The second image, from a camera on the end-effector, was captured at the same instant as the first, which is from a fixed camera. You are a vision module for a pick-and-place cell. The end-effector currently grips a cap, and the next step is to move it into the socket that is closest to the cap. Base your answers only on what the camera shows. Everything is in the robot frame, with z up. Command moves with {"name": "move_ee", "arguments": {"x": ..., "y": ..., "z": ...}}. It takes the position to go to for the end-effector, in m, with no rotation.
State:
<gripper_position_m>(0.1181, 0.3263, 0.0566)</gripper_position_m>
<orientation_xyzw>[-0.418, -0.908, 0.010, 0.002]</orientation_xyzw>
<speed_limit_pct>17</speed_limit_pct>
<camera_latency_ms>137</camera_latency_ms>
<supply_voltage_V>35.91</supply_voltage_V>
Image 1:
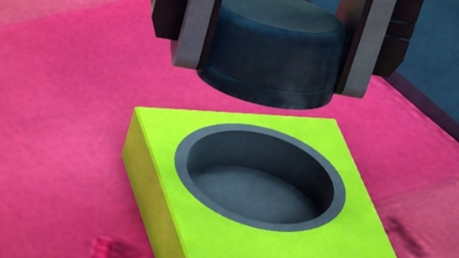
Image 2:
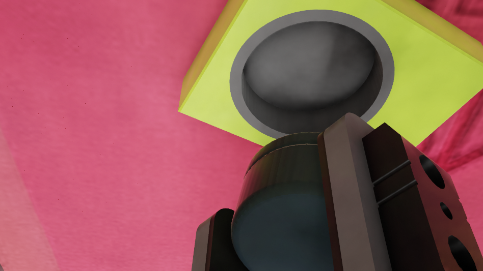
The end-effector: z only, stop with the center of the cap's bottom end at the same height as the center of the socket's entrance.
{"name": "move_ee", "arguments": {"x": 0.1181, "y": 0.3263, "z": 0.0285}}
